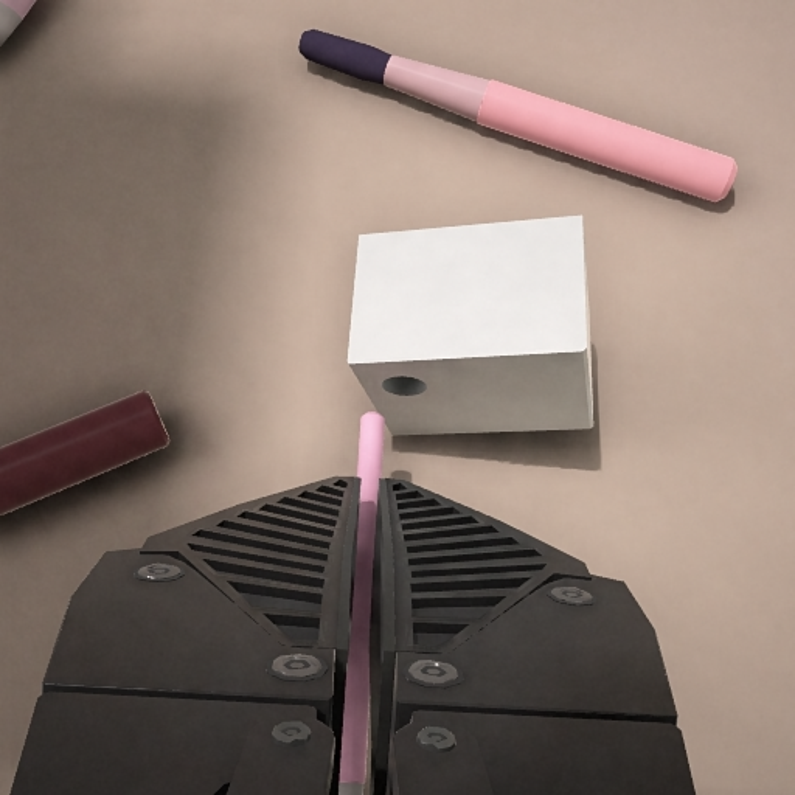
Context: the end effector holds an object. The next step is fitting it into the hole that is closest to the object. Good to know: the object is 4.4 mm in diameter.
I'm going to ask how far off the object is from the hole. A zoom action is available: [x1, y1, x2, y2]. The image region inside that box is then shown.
[240, 310, 510, 580]
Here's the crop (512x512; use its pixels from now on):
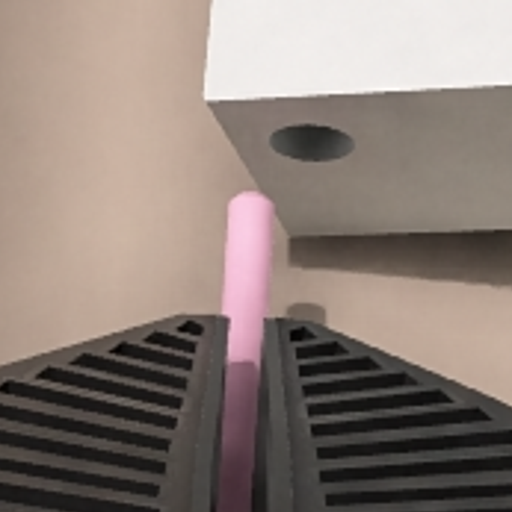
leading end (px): (252, 197)
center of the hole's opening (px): (311, 143)
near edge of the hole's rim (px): (313, 124)
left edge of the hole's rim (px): (268, 140)
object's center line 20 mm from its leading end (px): (240, 395)
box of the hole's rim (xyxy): [268, 124, 354, 161]
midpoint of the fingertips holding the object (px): (236, 469)
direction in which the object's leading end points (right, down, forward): [0.04, -0.91, 0.42]
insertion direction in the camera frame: [0.06, -0.91, 0.41]
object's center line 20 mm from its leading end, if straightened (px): (237, 395)
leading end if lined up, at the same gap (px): (308, 192)
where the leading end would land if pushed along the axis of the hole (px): (256, 149)
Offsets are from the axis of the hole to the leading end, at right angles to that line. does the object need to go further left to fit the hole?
no
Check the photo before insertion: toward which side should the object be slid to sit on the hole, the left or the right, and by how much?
The right, 5.4 mm
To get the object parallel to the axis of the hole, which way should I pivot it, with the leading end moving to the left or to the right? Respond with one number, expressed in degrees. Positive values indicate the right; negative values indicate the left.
1
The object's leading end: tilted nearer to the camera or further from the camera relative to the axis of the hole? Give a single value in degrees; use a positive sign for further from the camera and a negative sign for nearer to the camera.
0
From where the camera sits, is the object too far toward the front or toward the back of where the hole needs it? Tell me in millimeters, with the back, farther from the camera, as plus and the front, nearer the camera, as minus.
+2.3 mm
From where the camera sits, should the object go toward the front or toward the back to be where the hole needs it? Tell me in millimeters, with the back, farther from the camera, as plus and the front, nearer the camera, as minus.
-2.3 mm
